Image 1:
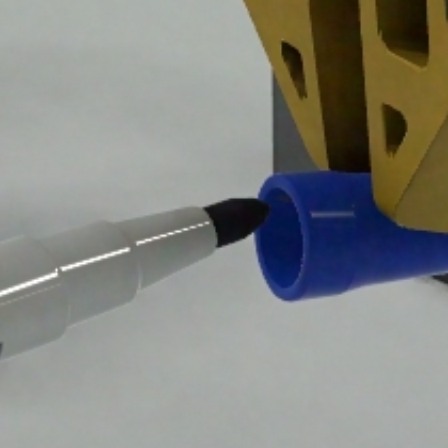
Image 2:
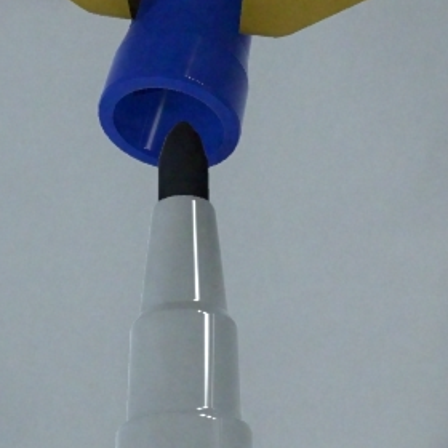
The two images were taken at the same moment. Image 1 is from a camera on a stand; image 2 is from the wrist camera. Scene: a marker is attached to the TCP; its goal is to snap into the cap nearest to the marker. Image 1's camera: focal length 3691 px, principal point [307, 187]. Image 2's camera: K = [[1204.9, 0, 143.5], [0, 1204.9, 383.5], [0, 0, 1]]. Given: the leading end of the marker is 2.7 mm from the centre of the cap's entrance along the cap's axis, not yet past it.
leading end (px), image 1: [267, 207]
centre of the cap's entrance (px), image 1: [280, 238]
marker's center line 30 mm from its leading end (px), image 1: [31, 290]
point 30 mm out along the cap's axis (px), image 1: [19, 265]
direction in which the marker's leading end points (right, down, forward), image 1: [0.79, -0.28, 0.54]
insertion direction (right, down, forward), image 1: [0.90, -0.09, 0.43]
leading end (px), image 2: [183, 123]
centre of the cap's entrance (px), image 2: [167, 127]
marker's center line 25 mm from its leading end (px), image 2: [184, 384]
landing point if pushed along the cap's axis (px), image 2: [188, 100]
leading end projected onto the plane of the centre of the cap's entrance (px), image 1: [290, 205]

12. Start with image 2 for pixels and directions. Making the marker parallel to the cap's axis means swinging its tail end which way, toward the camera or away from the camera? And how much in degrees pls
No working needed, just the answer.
toward, 6 degrees

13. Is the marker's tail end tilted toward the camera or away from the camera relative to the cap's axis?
away

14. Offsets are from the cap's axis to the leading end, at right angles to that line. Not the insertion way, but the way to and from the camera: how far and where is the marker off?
4.6 mm too close to the camera

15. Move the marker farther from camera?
Yes

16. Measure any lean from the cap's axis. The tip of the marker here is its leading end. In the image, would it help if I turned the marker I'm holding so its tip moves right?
Yes

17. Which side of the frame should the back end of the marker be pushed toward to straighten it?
Left

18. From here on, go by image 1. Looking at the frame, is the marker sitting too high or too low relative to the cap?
Too high

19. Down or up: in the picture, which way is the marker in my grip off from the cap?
up

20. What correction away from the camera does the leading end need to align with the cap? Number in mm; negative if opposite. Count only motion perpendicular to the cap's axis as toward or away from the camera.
+3.4
